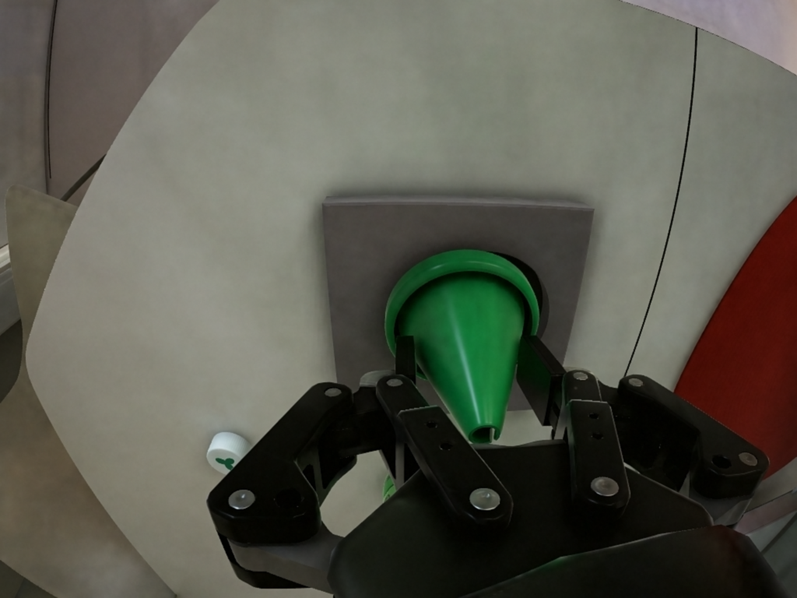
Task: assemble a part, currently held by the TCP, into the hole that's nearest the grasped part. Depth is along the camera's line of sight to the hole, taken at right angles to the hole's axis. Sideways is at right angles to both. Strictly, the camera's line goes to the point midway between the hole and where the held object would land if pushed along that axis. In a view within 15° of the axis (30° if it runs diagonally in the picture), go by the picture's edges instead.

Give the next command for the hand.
Tilt the part's back end 2.7° right and 5.3° closer to the camera, pivoting on its leading end. Move the part 8.1 mm right and 9.0 mm farther from the camera. Then push it straight in.
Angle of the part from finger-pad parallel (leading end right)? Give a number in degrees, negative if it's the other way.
0.0
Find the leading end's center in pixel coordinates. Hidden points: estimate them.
[461, 317]
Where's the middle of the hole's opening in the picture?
[480, 320]
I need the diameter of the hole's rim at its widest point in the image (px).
145
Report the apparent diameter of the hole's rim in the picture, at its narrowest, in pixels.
123
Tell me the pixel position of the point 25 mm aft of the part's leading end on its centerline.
[468, 352]
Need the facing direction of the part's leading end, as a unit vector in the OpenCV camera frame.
[0.00, -0.55, 0.84]
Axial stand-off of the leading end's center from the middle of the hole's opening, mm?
6.6 mm
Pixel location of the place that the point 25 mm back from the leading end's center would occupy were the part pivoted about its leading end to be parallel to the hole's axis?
[469, 347]
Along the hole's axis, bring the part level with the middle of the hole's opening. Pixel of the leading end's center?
[459, 310]
